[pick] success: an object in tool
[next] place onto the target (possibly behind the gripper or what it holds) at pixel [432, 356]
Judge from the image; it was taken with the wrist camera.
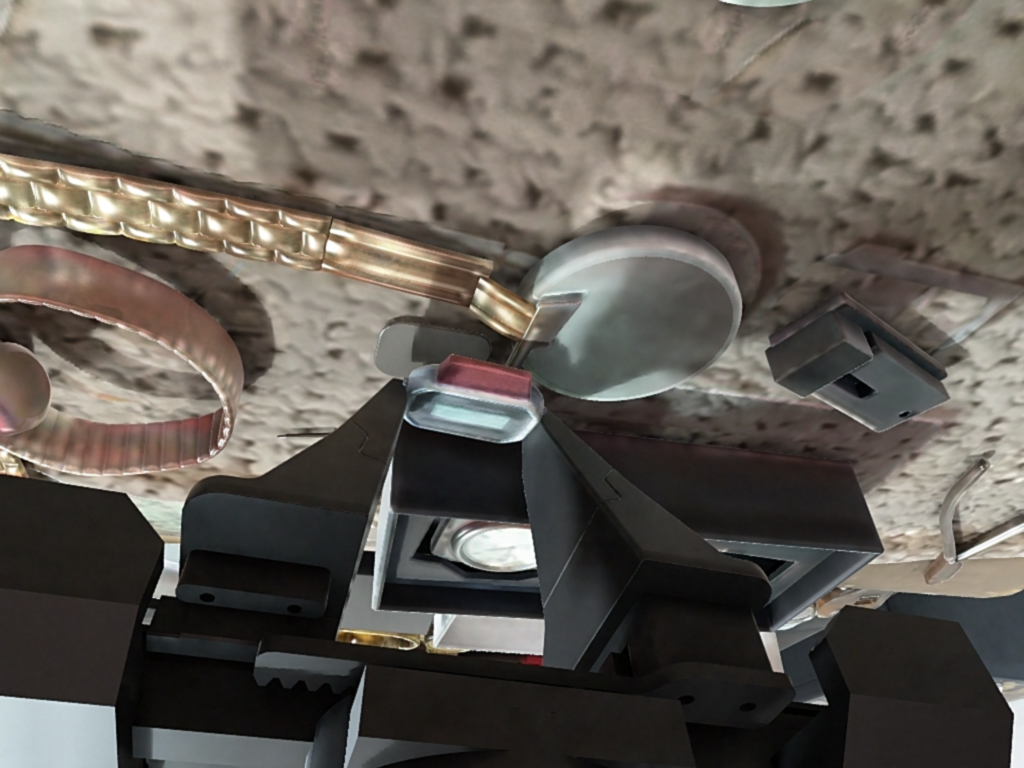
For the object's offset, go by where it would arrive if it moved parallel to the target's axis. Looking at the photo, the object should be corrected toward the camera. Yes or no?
Yes

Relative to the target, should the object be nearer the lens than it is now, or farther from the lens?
Nearer

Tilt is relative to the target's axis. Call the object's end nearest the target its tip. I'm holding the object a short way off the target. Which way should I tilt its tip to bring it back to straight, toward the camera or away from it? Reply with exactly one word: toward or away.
away

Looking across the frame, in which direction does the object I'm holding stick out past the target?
To the right.

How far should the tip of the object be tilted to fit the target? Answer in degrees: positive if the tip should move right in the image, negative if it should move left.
-7°

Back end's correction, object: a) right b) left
a
